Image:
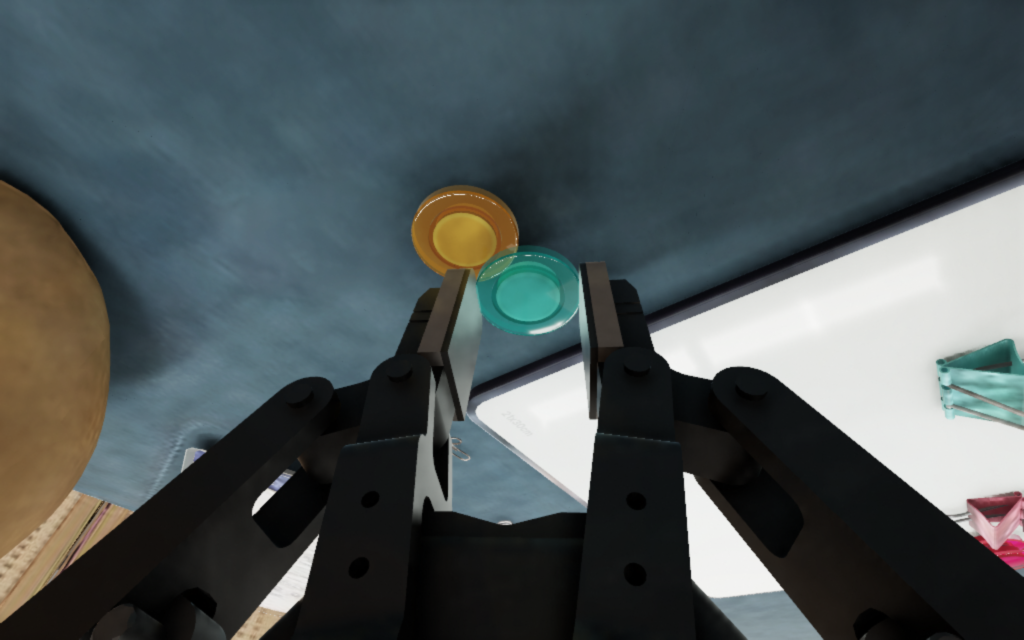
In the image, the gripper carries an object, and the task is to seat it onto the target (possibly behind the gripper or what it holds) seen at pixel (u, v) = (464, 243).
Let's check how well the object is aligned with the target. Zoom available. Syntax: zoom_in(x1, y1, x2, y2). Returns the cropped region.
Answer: zoom_in(310, 100, 720, 510)
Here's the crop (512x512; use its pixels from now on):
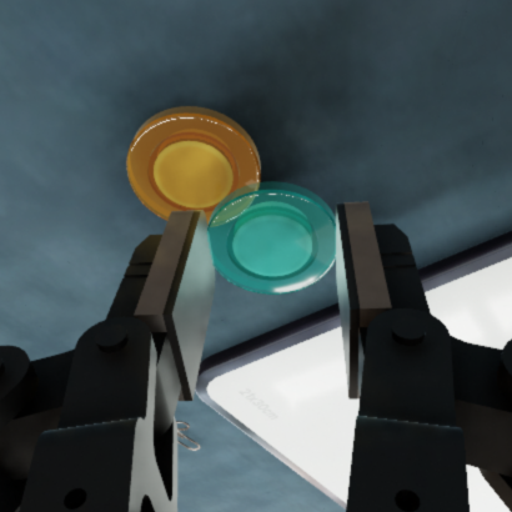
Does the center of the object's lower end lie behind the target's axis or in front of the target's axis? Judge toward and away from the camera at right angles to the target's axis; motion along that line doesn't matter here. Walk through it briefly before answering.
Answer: Leading end at (272, 232), target at (193, 179)
Gap along the axis ≈ 4.0 mm
Pushed straight on, it lands at (273, 221)
Its miss has a component of 32.5 px away from the viewer
Scale that way ≈ 3.47 px/mm
Offset = 32.5 / 3.47 = 9.4 mm
=> Behind
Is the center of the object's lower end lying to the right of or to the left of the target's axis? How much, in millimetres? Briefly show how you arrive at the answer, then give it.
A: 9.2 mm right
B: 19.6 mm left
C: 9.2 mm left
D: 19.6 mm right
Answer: Leading end at (272, 232), target at (193, 179)
Gap along the axis ≈ 4.0 mm
Pushed straight on, it lands at (273, 221)
Its miss has a component of 84.5 px to the right
Scale that way ≈ 4.31 px/mm
Offset = 84.5 / 4.31 = 19.6 mm
=> D
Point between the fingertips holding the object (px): (271, 257)
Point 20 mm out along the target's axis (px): (180, 236)
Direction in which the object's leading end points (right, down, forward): [0.05, -0.68, 0.73]
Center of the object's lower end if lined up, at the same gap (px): (190, 189)
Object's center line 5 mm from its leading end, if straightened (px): (272, 246)
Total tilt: 1°
